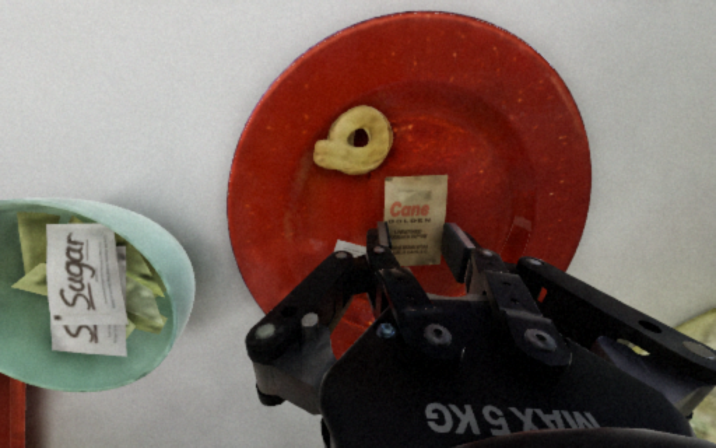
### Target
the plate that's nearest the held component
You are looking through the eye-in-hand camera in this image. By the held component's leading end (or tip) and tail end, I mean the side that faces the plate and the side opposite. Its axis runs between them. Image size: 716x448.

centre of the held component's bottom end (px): [413, 222]
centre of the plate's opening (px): [416, 230]
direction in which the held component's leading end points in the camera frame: [0.06, -0.23, 0.97]
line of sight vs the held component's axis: 16°
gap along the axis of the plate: 9.5 mm
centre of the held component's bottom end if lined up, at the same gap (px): [420, 234]
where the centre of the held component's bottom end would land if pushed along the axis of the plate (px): [409, 218]
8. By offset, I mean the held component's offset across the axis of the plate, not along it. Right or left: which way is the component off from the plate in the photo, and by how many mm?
Left, 5.4 mm
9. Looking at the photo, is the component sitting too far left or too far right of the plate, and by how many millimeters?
Too far left, 5.4 mm
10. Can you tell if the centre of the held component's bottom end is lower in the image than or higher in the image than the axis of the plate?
higher
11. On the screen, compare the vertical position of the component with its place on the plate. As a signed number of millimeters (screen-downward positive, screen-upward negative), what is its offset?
-8.7 mm
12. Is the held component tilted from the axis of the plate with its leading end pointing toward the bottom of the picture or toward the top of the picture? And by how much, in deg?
2° down
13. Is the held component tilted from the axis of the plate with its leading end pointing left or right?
right
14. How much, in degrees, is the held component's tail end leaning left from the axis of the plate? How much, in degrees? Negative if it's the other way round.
8
